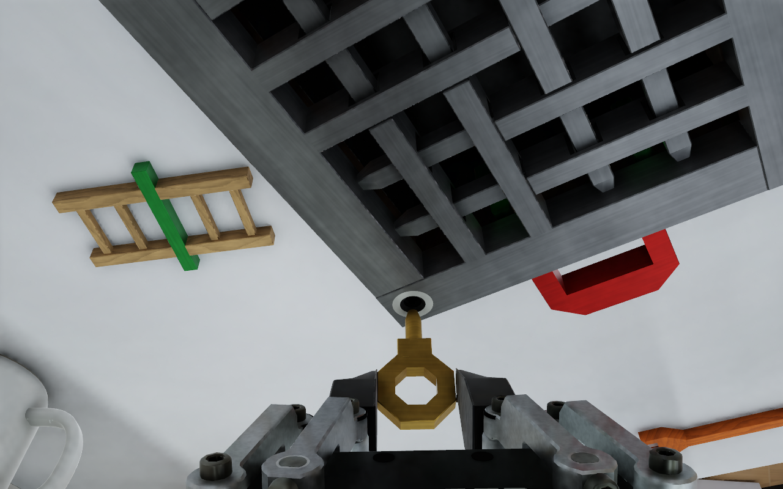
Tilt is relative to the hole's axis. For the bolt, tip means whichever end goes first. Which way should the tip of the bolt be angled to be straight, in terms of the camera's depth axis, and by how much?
Away from the camera, 4°
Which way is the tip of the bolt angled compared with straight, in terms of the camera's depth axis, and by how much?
Toward the camera, 4°
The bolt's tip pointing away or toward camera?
toward
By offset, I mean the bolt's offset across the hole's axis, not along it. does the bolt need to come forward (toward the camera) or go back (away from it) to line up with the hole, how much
forward, 3.3 mm
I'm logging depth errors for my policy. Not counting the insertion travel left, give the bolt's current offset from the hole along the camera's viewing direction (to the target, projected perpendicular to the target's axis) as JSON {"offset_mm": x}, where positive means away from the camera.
{"offset_mm": 3.3}
